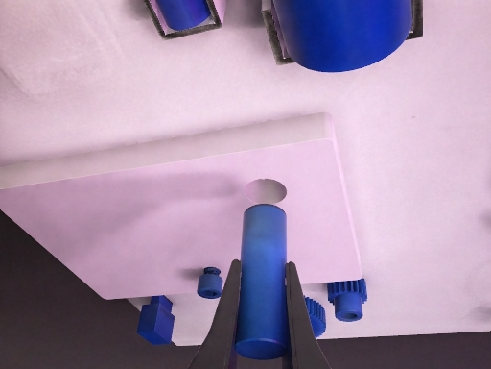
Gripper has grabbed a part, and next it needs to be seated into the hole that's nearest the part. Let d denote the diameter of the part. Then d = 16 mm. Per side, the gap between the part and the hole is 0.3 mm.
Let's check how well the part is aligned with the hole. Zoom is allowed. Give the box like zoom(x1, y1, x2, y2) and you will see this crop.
zoom(150, 99, 420, 369)
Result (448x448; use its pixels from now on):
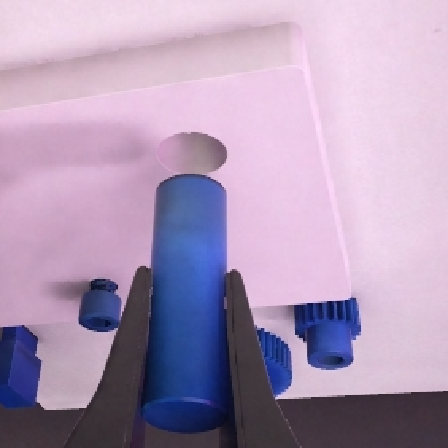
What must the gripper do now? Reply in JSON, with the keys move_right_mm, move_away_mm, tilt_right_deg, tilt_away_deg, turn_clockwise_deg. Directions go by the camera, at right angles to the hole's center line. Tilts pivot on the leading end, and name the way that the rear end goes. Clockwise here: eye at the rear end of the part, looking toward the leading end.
{"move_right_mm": -0.1, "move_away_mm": 7.1, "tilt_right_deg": -1, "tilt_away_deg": 2, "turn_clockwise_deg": 0}
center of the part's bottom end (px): [190, 194]
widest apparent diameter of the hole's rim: 69 px
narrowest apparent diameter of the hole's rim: 42 px
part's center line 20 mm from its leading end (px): [188, 272]
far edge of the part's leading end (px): [190, 215]
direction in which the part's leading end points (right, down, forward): [0.05, -0.76, 0.65]
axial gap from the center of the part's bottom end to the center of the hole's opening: 16.6 mm
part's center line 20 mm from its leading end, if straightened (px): [187, 274]
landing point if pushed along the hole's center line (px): [193, 136]
